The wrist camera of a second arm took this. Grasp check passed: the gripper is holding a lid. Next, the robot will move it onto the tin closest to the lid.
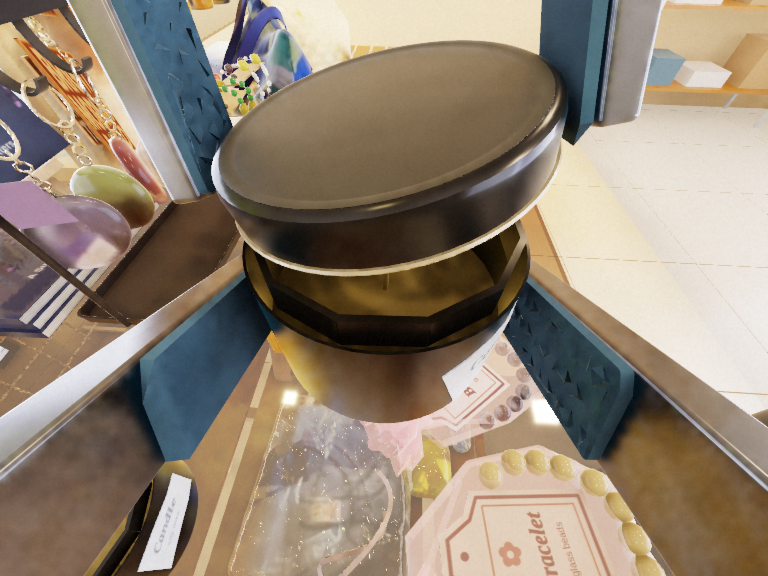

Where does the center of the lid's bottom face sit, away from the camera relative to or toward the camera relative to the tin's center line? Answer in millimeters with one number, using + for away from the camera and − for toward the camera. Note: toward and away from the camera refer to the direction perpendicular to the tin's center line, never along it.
+8.2
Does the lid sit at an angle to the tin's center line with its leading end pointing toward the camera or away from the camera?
away
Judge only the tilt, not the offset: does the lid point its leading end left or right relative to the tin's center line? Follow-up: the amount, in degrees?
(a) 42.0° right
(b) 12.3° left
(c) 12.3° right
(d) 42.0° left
c
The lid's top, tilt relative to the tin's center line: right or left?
left
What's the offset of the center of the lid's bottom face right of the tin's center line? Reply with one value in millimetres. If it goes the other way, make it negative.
-0.6
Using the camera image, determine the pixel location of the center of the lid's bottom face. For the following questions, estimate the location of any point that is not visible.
[384, 155]
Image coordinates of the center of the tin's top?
[386, 212]
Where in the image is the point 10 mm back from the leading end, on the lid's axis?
[373, 106]
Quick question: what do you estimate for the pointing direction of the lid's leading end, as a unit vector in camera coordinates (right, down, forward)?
[0.20, 0.60, 0.77]
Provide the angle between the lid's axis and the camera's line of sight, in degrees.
61.9°
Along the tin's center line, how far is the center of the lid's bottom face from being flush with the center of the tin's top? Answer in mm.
8.6 mm
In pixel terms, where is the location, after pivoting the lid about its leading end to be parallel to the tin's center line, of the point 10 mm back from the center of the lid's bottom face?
[385, 104]
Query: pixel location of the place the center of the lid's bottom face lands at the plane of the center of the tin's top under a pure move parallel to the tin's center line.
[384, 191]
